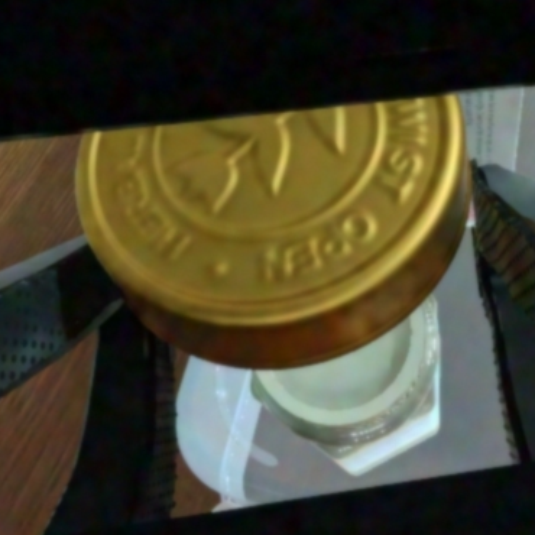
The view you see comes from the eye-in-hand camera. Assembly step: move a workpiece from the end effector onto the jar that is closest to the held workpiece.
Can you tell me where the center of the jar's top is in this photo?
(335, 328)
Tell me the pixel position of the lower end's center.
(282, 182)
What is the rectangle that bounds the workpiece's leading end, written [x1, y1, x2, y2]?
[102, 40, 471, 372]
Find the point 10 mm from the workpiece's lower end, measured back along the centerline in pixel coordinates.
(263, 131)
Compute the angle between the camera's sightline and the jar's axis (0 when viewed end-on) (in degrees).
16°
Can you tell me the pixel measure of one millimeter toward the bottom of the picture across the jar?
5.1
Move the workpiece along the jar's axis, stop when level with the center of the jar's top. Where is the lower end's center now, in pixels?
(365, 358)
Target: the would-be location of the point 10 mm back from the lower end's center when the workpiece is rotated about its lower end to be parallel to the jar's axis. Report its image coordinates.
(262, 141)
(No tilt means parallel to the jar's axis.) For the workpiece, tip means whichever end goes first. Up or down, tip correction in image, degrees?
Up 7°
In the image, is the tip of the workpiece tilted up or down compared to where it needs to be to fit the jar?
down
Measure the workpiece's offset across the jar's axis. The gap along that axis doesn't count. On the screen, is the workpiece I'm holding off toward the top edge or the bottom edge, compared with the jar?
bottom
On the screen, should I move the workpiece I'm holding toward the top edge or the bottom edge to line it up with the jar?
top
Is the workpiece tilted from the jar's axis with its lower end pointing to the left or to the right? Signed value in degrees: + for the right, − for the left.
0
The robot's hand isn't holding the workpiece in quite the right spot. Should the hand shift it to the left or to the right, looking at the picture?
It should shift it to the left.
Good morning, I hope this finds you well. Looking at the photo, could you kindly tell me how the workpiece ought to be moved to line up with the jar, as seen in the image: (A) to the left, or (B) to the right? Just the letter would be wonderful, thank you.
A
